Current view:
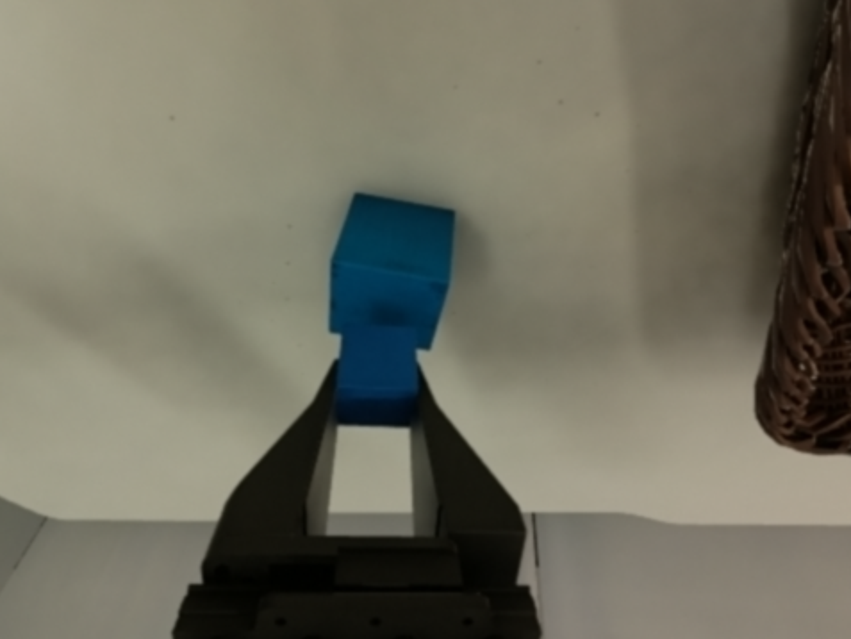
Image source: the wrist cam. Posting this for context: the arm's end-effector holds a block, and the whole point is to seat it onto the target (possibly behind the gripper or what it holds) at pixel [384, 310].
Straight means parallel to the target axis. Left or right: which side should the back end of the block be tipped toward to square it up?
Left

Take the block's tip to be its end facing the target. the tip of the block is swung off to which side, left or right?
left

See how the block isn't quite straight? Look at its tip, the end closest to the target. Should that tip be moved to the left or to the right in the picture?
Right

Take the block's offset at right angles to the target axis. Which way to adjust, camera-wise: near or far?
Near.
